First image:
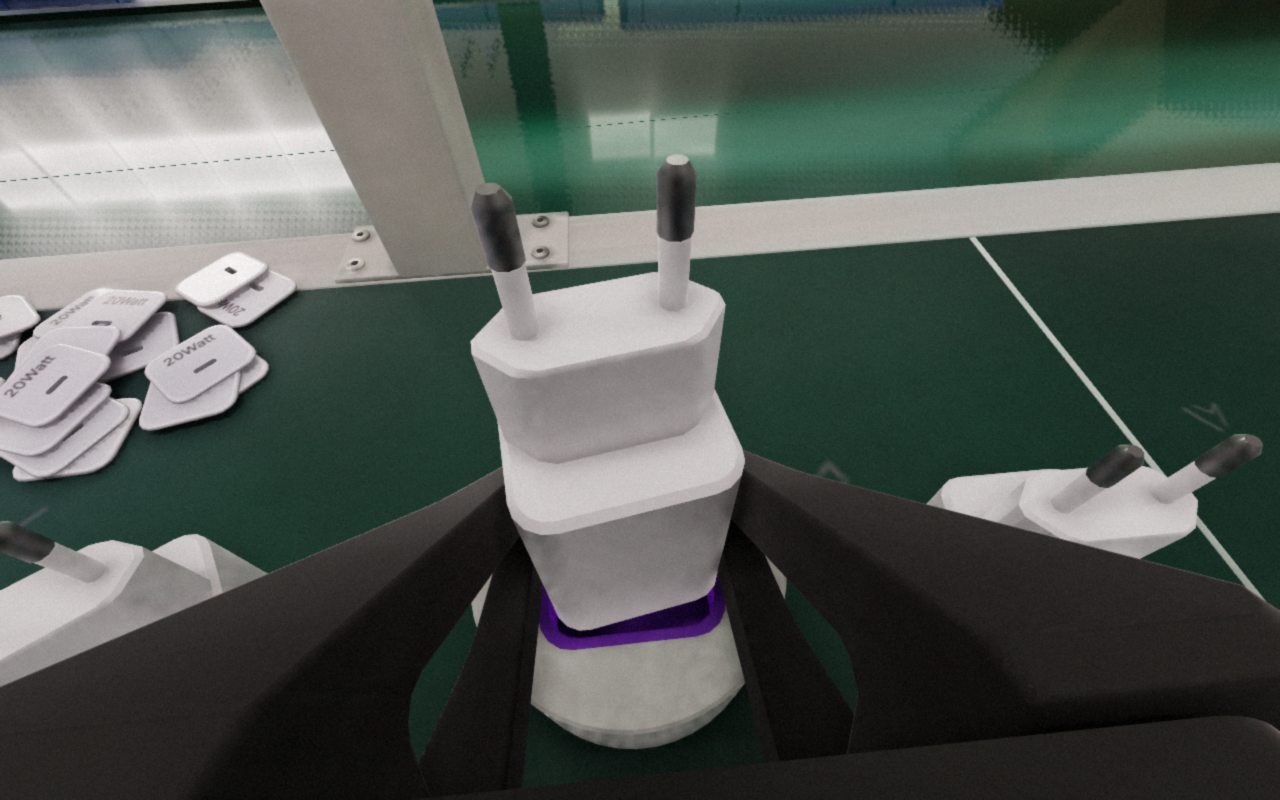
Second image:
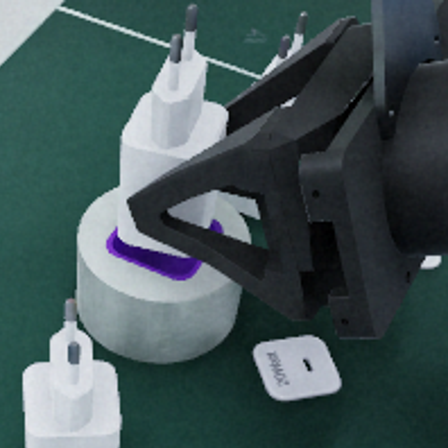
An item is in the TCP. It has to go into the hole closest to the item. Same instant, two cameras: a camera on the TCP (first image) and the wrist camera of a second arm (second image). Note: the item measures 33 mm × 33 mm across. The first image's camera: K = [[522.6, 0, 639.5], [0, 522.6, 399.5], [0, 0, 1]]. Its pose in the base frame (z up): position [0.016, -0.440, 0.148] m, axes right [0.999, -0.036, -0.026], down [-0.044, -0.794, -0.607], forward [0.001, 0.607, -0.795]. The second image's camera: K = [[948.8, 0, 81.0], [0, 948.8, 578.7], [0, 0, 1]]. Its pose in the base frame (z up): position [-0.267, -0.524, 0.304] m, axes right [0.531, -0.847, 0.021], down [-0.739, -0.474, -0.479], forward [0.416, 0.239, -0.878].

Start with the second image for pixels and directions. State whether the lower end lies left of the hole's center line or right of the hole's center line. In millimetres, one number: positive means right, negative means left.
0.1
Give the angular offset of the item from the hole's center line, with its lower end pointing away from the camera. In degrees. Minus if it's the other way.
-1
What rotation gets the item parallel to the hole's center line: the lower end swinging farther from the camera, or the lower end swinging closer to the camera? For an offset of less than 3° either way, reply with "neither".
neither
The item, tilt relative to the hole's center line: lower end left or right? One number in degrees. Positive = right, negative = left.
1
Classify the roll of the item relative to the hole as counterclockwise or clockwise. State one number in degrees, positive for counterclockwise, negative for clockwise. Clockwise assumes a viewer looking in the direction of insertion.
9
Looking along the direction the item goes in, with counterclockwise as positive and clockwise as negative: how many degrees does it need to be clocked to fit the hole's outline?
-9°
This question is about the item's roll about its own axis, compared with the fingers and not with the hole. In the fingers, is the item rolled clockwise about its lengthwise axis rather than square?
No
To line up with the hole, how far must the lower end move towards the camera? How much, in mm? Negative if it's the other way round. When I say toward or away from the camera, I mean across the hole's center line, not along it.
-0.4
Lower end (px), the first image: (624, 538)
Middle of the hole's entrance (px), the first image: (627, 549)
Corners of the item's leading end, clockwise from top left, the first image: (536, 490), (675, 457), (725, 593), (560, 639)
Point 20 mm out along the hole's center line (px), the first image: (622, 509)
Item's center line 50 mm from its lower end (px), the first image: (607, 384)
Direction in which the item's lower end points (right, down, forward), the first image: [0.02, 0.63, 0.78]
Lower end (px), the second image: (166, 224)
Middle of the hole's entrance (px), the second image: (164, 237)
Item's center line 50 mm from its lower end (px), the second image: (177, 107)
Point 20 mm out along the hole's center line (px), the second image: (169, 195)
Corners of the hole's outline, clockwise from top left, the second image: (145, 196), (221, 226), (184, 280), (106, 248)
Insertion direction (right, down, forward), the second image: [-0.02, 0.48, 0.88]
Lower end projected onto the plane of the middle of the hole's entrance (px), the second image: (164, 237)
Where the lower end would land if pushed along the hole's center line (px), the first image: (626, 550)
